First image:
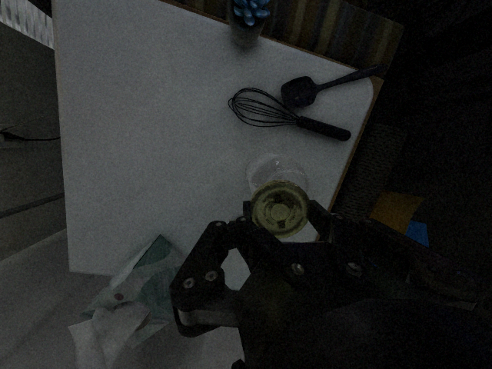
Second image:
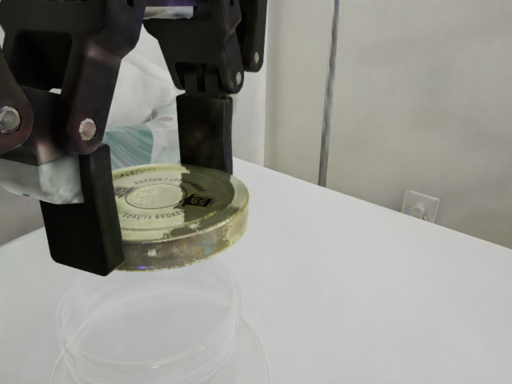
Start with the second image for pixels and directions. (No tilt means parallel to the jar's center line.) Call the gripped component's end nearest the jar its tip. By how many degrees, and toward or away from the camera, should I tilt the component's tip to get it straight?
4 degrees, away from the camera.

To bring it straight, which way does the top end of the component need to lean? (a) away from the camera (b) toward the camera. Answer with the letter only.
b

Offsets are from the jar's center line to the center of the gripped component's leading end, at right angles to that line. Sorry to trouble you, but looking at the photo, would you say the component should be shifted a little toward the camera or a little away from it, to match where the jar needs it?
toward

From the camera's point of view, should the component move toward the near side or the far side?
Toward the near side.

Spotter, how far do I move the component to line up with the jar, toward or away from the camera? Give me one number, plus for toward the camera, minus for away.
+20.4 mm

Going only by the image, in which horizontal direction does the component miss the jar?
Rightward

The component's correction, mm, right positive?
-5.8 mm
